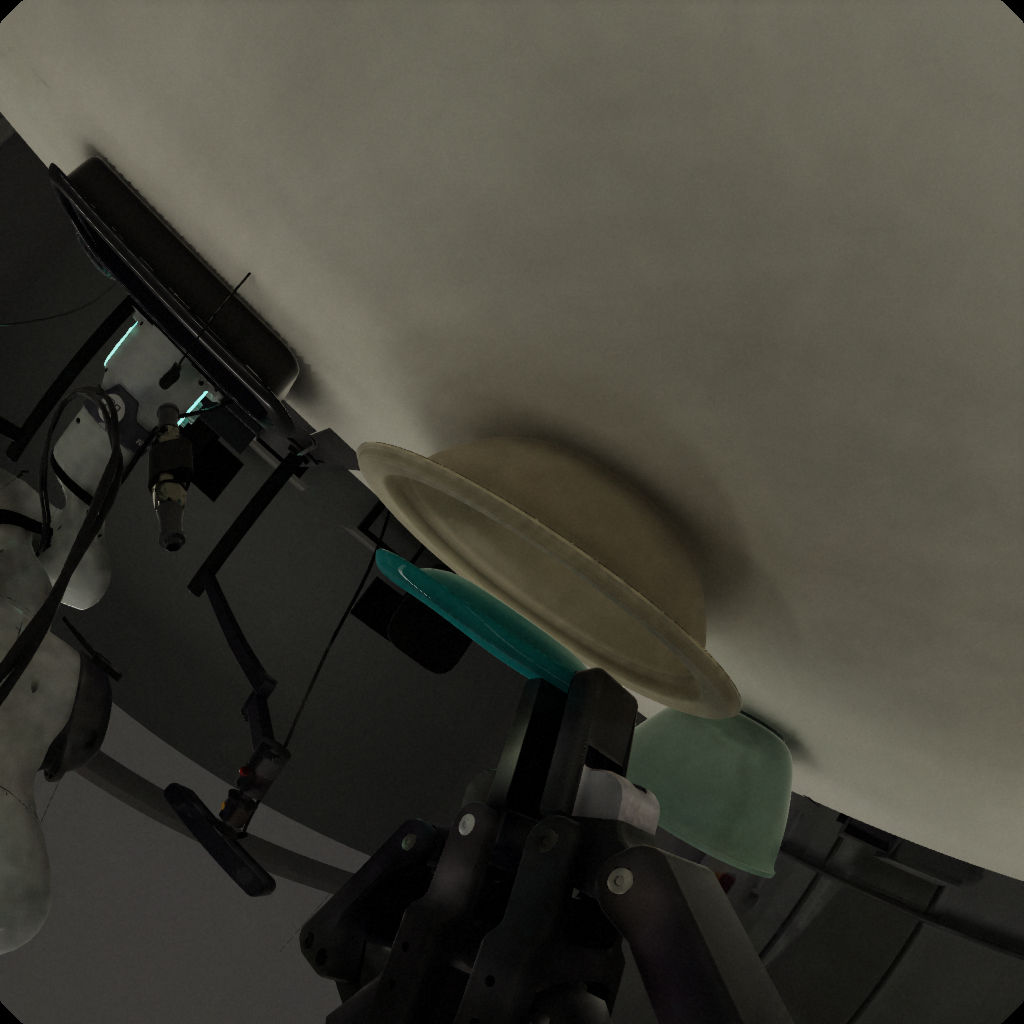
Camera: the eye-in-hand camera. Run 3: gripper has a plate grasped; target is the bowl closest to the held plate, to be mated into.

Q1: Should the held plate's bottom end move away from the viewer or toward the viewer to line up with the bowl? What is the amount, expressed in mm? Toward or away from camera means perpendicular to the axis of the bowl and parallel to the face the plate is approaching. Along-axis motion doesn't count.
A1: Unclear from this view: somewhere between 5.0 mm away and 16.0 mm away. I'd look again from closer, or from another side.

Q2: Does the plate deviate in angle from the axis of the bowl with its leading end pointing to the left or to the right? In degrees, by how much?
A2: 0°

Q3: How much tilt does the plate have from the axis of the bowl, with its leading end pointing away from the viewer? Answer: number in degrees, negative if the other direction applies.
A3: 0

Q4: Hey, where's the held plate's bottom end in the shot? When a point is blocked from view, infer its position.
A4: (517, 621)

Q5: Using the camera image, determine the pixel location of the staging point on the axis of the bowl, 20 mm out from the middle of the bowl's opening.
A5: (495, 646)

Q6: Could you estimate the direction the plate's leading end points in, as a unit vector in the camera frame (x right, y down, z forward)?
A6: [0.58, -0.77, 0.27]

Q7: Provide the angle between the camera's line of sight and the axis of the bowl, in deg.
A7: 82°

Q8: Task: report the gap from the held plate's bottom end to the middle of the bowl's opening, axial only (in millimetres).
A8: 9.3 mm

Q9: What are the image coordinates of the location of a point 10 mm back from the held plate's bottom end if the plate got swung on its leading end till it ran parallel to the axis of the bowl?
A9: (499, 645)

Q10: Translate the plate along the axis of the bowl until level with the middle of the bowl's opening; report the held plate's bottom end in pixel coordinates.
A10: (532, 599)
